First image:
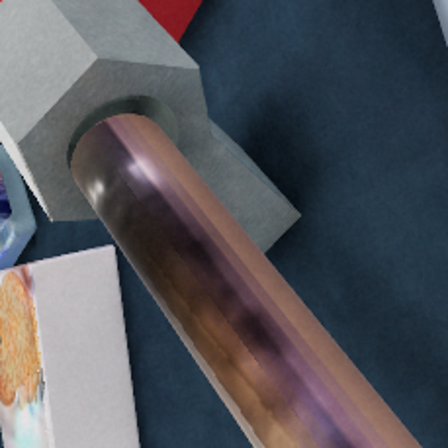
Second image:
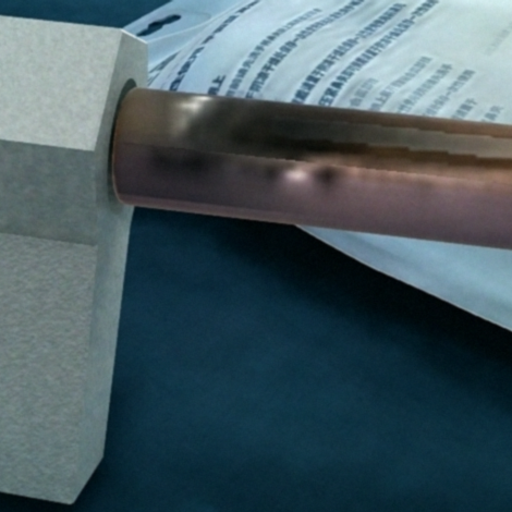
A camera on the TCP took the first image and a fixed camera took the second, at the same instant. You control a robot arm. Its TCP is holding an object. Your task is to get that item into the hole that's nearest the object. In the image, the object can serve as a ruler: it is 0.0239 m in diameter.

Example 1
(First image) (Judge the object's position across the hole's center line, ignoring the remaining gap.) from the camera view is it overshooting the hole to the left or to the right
to the left
